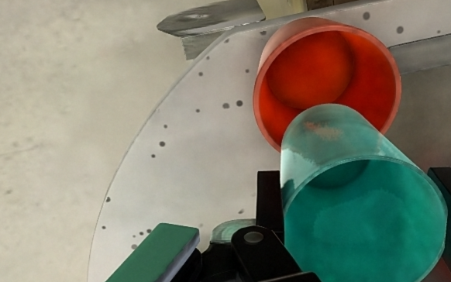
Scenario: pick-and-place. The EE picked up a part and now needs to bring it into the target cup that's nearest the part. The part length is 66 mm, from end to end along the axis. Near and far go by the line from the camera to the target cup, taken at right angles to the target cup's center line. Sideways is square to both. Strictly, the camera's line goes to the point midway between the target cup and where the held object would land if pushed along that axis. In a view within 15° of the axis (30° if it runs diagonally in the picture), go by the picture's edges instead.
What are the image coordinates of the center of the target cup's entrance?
(328, 99)
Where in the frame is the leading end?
(327, 147)
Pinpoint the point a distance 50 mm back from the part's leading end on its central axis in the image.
(352, 207)
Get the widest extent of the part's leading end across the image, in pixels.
94 px
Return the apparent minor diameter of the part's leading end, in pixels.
85 px
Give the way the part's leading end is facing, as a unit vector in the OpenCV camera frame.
[-0.03, -0.37, 0.93]
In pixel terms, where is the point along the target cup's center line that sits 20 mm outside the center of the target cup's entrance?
(339, 120)
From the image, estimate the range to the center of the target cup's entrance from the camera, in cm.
21.0 cm
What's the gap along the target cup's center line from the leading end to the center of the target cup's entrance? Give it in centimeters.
0.44 cm
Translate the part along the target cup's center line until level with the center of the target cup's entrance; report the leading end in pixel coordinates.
(325, 142)
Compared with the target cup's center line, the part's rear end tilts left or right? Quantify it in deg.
Left, 1 deg
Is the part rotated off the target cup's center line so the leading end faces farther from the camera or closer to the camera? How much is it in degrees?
Farther, 6 deg
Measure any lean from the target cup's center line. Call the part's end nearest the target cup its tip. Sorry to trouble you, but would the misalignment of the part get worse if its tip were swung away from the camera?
Yes
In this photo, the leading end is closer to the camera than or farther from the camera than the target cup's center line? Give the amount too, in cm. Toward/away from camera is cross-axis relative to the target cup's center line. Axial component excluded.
Farther, 1.63 cm
